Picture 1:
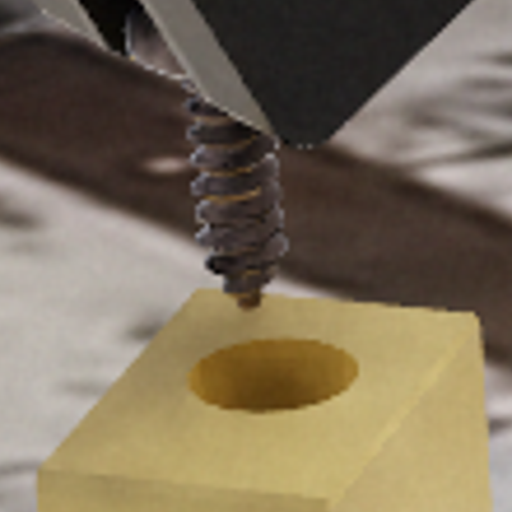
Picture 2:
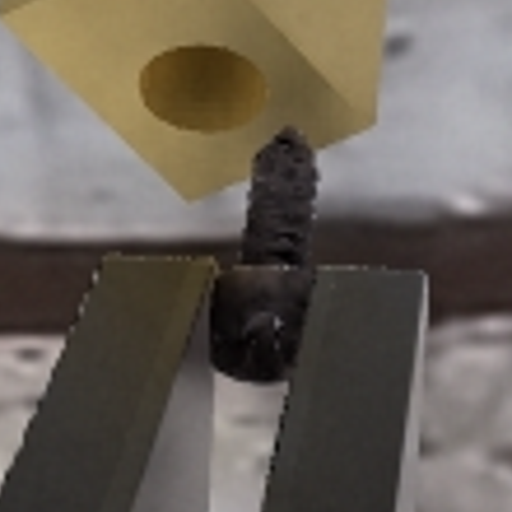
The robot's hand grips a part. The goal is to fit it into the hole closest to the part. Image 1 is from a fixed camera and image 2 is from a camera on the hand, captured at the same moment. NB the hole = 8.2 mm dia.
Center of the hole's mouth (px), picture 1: x=273, y=374
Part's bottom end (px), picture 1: x=249, y=305
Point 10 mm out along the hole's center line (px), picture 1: x=258, y=186
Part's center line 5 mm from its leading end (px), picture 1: x=241, y=212
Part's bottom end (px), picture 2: x=288, y=131
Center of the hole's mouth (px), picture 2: x=203, y=89
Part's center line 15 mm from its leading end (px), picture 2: x=263, y=327
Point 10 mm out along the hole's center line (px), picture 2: x=183, y=215
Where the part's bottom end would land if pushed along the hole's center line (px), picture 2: x=290, y=119
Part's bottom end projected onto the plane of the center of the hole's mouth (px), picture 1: x=251, y=323

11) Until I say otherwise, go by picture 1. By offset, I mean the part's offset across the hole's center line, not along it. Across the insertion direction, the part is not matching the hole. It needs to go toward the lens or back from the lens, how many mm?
Toward the lens, 6 mm.
